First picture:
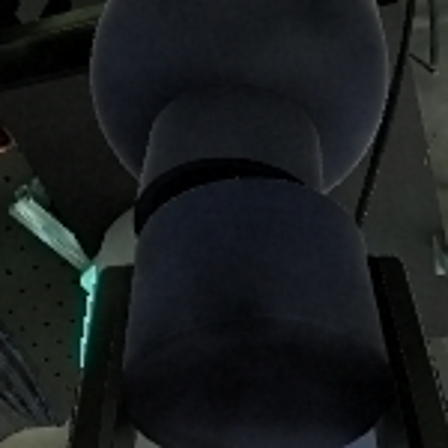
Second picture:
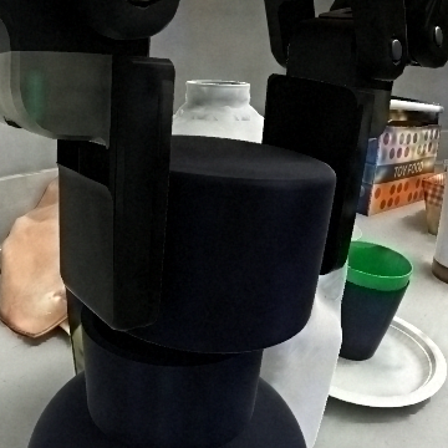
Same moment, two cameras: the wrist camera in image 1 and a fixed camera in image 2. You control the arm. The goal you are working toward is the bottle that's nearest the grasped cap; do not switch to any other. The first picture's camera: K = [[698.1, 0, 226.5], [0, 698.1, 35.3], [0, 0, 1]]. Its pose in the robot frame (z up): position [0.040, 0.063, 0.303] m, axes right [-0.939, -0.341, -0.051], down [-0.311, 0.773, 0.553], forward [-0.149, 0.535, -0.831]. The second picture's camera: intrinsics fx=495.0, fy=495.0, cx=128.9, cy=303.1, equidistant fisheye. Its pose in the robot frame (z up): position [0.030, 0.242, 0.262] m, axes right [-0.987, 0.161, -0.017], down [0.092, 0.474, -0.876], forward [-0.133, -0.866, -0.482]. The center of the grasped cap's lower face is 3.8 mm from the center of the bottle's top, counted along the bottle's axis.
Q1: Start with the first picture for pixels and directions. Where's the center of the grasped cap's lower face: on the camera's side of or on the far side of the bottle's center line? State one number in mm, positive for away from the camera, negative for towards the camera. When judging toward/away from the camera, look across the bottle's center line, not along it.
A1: 3
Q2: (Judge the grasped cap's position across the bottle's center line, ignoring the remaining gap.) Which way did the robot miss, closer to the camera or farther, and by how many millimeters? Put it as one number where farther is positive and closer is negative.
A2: +3 mm
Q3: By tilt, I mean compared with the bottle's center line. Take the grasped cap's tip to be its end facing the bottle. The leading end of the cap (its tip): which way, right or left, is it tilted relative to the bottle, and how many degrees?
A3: Left, 3.3°
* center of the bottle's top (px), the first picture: (229, 228)
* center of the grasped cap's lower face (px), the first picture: (249, 256)
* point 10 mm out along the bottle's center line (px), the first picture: (226, 273)
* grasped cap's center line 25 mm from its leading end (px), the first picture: (255, 387)
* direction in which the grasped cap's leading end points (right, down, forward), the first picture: [-0.01, -0.56, 0.83]
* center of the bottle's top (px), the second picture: (174, 311)
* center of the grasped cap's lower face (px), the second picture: (200, 295)
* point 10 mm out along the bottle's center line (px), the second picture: (175, 264)
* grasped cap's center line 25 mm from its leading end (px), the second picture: (213, 165)
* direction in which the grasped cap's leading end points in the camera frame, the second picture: [-0.03, 0.89, 0.46]
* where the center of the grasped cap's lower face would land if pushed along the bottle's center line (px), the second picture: (199, 312)
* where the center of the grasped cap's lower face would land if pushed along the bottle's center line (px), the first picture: (250, 239)
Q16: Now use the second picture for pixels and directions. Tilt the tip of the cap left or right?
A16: Right
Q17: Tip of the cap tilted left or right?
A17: Left
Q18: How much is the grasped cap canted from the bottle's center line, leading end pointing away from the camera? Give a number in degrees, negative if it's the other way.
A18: -1.8
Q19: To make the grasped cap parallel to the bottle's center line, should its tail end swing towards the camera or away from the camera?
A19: towards
